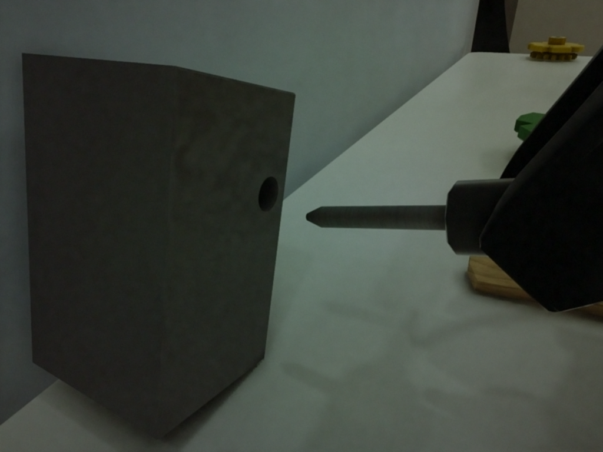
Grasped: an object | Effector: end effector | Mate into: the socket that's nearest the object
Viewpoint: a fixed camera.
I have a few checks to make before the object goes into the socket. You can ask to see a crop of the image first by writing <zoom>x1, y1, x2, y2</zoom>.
<zoom>230, 120, 420, 310</zoom>
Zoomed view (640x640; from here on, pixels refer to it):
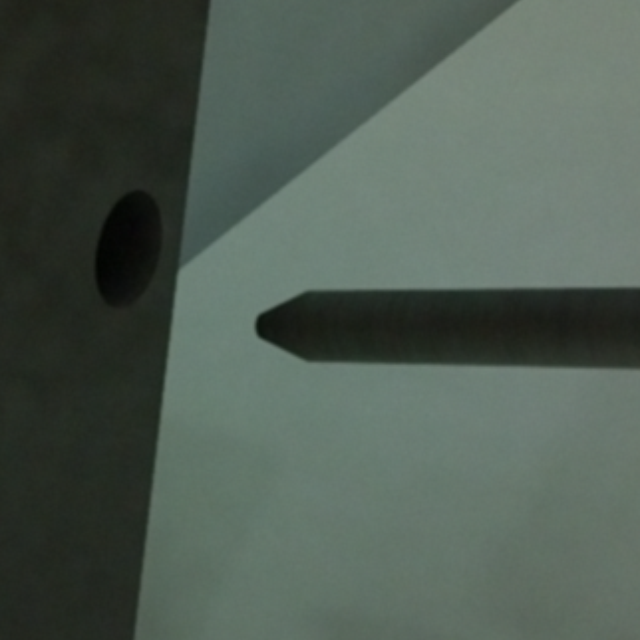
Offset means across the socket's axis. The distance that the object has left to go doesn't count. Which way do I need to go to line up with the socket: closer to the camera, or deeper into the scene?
Closer to the camera.
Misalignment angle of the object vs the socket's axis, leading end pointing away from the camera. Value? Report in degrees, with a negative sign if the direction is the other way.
+7
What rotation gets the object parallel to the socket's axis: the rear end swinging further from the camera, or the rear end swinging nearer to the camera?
further
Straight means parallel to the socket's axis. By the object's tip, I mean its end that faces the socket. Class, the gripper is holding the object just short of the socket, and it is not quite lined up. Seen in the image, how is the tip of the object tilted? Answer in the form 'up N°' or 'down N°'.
down 12°
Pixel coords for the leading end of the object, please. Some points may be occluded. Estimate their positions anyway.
(259,325)
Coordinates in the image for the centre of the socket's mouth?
(129,249)
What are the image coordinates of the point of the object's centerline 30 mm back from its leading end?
(608,328)
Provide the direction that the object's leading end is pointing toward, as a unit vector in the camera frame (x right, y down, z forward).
[-0.84, -0.02, 0.54]
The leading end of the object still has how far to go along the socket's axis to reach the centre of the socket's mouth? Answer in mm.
12 mm
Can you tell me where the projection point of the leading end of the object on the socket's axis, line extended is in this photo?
(253,278)
